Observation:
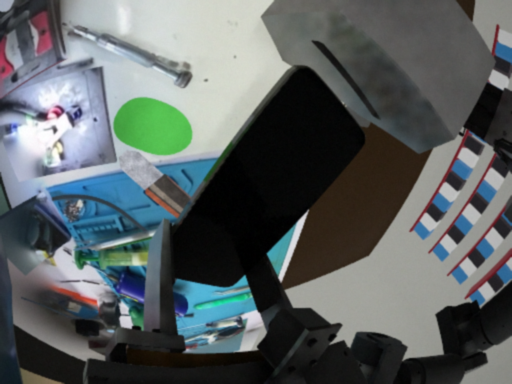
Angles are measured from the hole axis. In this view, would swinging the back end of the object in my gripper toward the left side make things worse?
Yes
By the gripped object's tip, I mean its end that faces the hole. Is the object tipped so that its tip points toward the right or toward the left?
Its tip points toward the right.
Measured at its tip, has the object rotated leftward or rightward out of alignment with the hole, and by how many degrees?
Rightward, 2°
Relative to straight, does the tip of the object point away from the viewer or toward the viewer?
away
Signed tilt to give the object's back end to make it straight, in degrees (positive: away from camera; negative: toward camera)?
+4°
